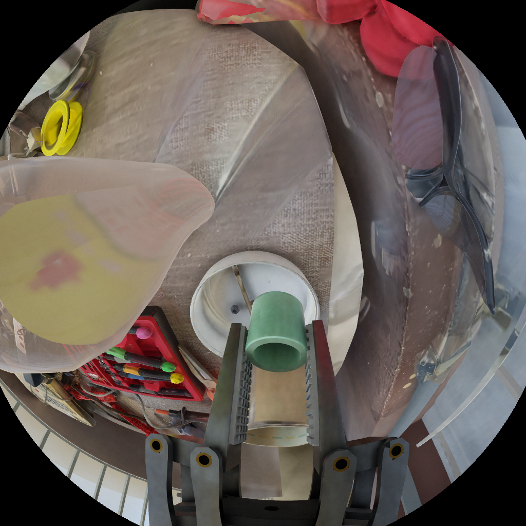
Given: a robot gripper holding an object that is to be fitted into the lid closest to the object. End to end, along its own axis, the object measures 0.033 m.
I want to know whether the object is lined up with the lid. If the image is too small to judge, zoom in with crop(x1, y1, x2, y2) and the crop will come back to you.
crop(100, 80, 400, 380)
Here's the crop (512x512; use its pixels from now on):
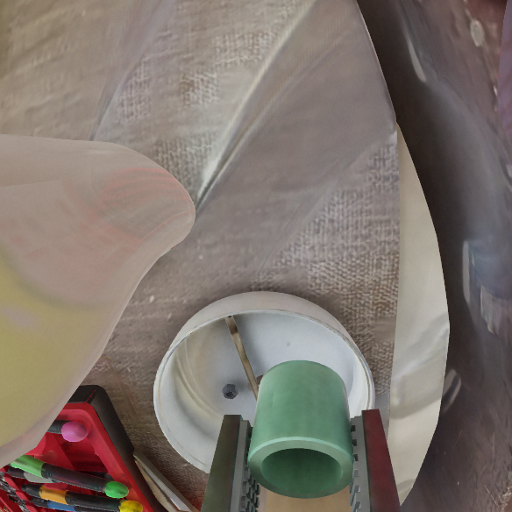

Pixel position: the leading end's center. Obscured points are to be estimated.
[303, 391]

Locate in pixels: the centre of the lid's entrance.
[263, 413]

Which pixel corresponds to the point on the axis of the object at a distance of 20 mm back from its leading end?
[302, 437]

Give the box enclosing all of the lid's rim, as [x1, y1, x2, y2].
[155, 312, 372, 481]

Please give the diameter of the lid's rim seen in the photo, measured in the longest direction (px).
217

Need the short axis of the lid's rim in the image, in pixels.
169

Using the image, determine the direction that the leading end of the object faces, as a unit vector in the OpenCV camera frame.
[0.07, -0.48, 0.87]

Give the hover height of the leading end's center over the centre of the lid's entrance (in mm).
20

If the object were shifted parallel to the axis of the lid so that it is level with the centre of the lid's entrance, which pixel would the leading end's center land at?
[298, 360]

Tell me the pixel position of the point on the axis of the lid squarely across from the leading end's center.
[263, 447]

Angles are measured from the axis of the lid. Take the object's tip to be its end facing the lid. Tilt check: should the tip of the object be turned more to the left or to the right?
left

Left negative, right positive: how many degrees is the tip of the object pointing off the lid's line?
6°

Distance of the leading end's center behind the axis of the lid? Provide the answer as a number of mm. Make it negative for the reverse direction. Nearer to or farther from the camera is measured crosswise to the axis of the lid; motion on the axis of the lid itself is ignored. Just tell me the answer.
-25

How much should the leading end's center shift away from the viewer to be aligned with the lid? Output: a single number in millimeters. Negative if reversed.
25

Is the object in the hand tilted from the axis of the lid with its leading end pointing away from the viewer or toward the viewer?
Toward

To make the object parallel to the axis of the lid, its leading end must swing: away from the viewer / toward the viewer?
Away
